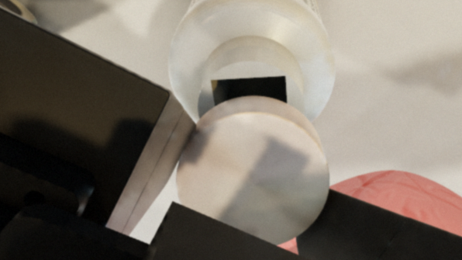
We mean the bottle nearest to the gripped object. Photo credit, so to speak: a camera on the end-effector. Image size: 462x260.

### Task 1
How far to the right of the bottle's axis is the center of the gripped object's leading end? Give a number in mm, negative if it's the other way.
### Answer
1
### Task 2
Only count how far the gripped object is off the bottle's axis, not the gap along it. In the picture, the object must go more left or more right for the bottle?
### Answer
More left
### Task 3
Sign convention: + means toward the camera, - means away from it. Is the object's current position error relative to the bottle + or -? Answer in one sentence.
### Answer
The error is -.
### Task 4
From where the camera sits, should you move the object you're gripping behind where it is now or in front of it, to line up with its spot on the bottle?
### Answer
In front
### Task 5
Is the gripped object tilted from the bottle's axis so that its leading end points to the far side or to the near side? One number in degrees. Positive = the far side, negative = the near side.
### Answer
11
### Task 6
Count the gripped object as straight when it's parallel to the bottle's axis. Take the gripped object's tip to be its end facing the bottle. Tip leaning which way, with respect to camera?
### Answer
Away from the camera.
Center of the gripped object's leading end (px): [255, 162]
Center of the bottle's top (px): [251, 110]
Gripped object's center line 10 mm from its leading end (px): [254, 177]
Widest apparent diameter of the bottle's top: 107 px
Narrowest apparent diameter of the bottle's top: 93 px
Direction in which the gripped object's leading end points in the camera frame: [-0.10, -0.38, 0.92]
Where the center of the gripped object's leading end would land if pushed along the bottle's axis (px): [255, 140]
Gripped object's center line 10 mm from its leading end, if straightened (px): [254, 183]
